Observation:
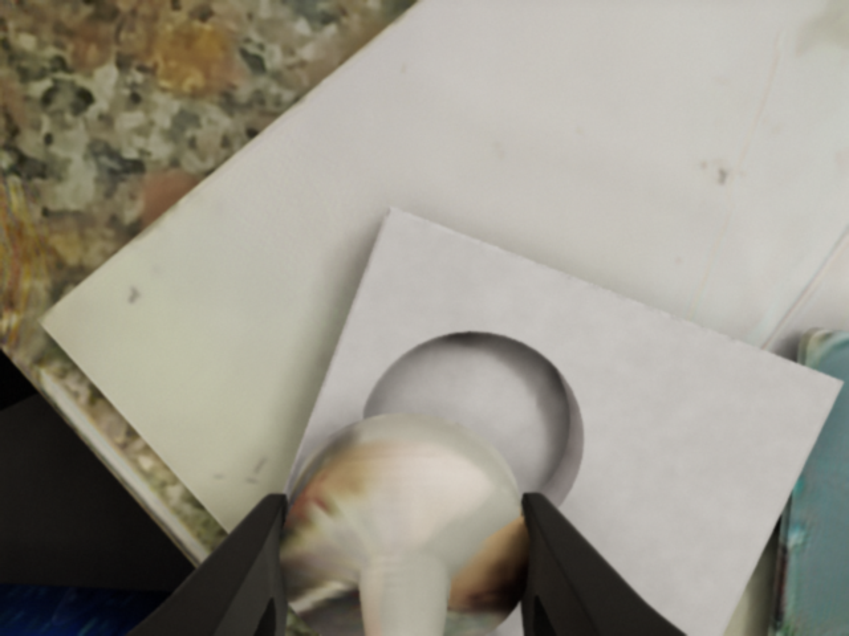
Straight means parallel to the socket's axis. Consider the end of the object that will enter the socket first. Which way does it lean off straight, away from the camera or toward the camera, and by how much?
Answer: Toward the camera, 15°
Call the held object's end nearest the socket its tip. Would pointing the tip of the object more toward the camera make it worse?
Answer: Yes
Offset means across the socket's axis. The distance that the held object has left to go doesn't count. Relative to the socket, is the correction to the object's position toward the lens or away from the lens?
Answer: Toward the lens
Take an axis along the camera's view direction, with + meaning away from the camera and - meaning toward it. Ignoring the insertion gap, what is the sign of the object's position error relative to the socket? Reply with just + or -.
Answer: +
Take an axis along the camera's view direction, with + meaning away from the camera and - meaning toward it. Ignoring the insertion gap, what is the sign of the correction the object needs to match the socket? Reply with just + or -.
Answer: -
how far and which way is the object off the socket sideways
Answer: 12.0 mm left
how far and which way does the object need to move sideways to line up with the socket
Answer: 12.0 mm right
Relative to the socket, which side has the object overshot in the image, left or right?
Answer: Left
